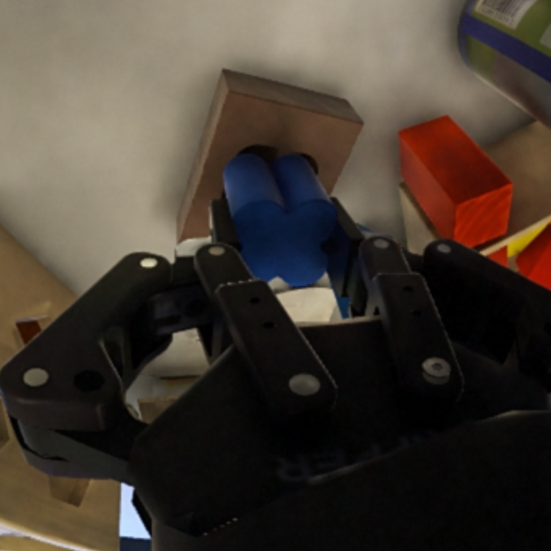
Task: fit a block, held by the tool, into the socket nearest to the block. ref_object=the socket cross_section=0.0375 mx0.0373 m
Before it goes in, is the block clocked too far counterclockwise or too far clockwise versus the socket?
counterclockwise
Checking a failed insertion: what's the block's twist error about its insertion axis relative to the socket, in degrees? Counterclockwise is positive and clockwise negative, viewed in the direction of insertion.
13°
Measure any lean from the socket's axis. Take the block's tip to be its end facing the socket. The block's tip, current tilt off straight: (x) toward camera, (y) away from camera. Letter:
y
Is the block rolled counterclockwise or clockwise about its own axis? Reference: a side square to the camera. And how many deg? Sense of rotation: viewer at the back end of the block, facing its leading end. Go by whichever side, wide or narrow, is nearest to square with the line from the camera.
Clockwise, 21°
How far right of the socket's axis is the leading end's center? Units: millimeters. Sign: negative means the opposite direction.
-2.2
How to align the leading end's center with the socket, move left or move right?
Right
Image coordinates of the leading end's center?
x=265, y=193
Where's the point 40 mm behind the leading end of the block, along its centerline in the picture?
x=283, y=248
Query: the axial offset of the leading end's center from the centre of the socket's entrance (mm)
4.5 mm
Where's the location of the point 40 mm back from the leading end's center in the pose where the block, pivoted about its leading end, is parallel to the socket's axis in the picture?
x=284, y=261
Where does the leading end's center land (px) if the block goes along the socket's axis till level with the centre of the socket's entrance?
x=264, y=187
